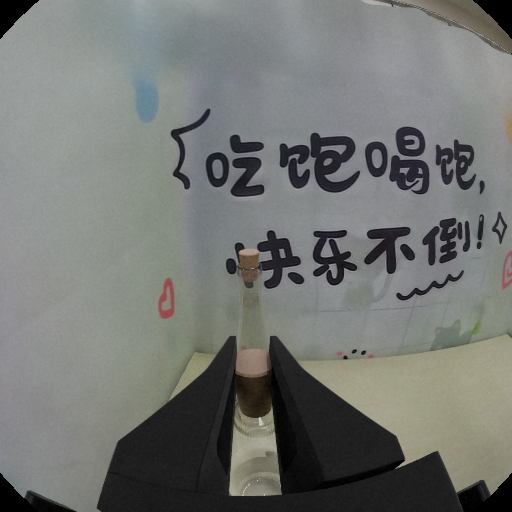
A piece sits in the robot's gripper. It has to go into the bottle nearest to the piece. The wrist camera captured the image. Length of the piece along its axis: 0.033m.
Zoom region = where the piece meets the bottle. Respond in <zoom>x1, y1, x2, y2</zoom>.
<zoom>180, 330, 320, 470</zoom>
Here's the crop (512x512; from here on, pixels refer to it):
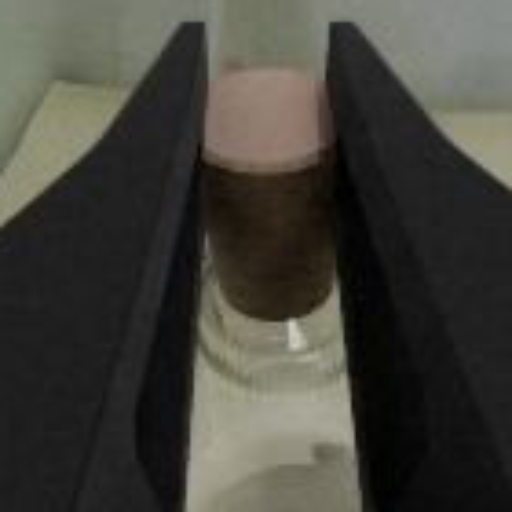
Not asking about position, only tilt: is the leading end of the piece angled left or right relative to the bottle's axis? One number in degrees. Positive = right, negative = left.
-1
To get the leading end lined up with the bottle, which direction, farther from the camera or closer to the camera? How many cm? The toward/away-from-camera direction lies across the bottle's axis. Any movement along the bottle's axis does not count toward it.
farther, 0.5 cm
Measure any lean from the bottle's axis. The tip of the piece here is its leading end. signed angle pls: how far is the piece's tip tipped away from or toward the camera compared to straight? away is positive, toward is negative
-9°
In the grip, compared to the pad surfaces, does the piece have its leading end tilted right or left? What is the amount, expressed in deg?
right, 3°
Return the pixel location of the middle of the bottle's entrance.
[281, 278]
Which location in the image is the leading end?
[277, 284]
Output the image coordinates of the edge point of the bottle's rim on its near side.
[285, 336]
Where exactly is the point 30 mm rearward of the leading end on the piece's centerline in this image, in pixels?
[268, 133]
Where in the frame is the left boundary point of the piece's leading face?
[219, 287]
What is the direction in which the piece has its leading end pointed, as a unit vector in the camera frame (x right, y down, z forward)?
[0.03, 0.98, 0.18]
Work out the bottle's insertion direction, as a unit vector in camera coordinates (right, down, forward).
[0.04, 0.94, 0.33]
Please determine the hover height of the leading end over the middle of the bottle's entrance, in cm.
0.6 cm
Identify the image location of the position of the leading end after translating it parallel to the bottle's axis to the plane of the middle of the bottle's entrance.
[278, 304]
